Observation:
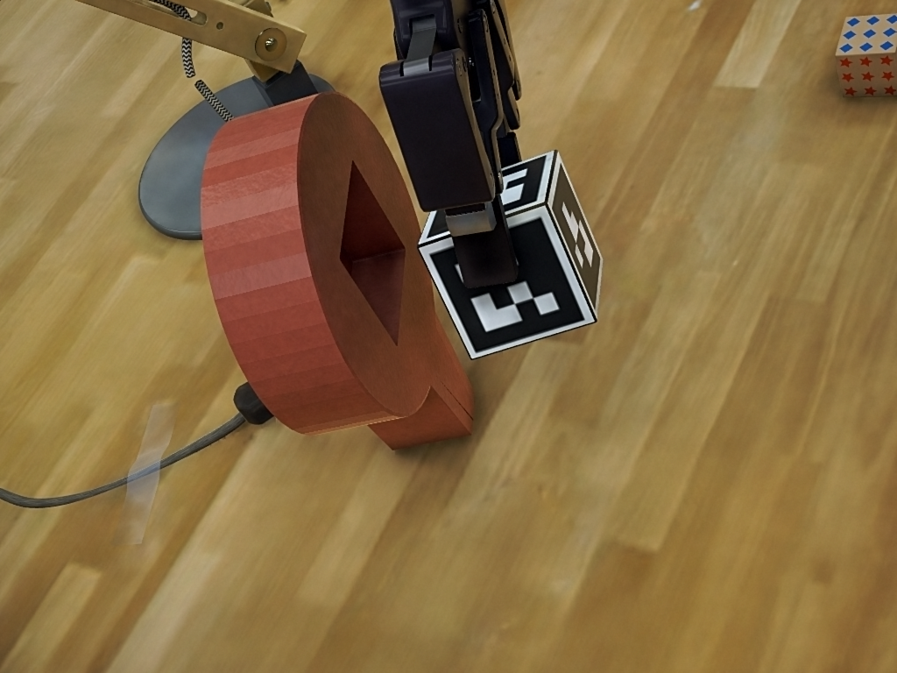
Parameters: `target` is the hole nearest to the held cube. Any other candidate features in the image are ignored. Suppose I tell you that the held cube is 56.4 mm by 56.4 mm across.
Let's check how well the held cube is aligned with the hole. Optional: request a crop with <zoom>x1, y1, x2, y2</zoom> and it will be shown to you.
<zoom>240, 30, 680, 470</zoom>
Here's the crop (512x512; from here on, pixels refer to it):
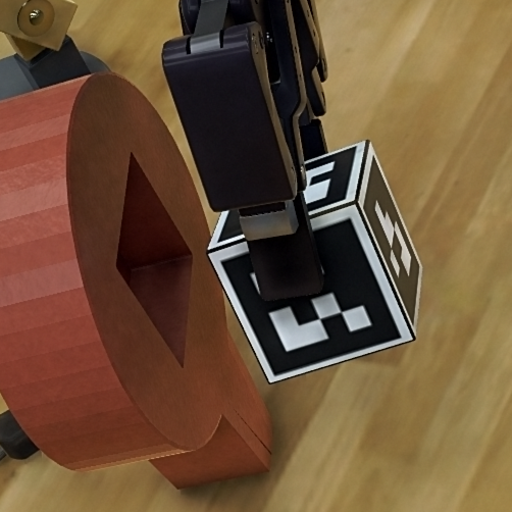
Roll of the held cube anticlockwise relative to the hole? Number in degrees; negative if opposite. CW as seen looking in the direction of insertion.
-21
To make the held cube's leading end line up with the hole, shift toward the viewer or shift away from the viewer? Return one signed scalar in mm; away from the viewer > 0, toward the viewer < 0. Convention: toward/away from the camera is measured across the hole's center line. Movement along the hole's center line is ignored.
-5.8
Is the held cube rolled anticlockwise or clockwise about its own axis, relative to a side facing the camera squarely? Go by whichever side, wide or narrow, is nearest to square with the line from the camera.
anticlockwise
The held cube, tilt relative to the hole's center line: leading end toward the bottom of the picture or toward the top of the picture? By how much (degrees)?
down, 5 degrees
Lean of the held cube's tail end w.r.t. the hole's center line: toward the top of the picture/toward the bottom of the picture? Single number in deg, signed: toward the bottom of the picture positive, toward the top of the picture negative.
-5
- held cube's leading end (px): (248, 284)
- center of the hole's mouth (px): (157, 260)
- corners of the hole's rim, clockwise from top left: (130, 150), (193, 254), (183, 369), (115, 266)
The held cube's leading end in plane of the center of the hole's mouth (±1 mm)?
no
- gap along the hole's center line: 30.4 mm
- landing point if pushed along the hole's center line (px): (172, 302)
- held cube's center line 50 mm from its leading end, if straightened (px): (378, 253)
